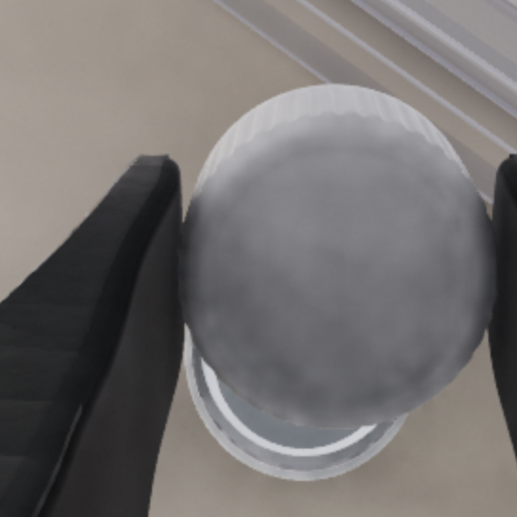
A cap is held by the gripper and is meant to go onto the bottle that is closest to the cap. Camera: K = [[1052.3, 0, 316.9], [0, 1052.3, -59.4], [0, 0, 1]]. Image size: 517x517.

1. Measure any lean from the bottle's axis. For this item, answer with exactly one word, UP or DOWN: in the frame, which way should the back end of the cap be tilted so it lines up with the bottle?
UP

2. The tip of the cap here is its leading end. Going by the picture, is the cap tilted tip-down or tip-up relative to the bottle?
tip-up

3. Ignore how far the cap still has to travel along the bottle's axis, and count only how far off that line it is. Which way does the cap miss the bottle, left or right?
right

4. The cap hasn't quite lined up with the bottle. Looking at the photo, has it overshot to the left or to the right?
It has overshot to the right.

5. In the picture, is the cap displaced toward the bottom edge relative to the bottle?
No
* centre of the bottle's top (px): (305, 339)
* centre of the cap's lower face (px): (332, 222)
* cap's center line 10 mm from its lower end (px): (335, 250)
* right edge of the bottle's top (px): (419, 339)
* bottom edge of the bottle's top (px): (304, 467)
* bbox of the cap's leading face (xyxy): [191, 82, 473, 359]
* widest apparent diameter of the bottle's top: 245 px
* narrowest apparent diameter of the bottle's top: 227 px
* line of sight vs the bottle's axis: 2.7°
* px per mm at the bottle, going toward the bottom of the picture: 7.9
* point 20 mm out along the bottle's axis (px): (306, 331)

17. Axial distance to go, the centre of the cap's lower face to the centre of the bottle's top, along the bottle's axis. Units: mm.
Hard to tell when looking along the axis: about 10 to 26 mm. A side view would help.
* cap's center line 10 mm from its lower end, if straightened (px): (335, 209)
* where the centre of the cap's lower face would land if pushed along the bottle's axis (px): (329, 239)
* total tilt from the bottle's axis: 26.8°
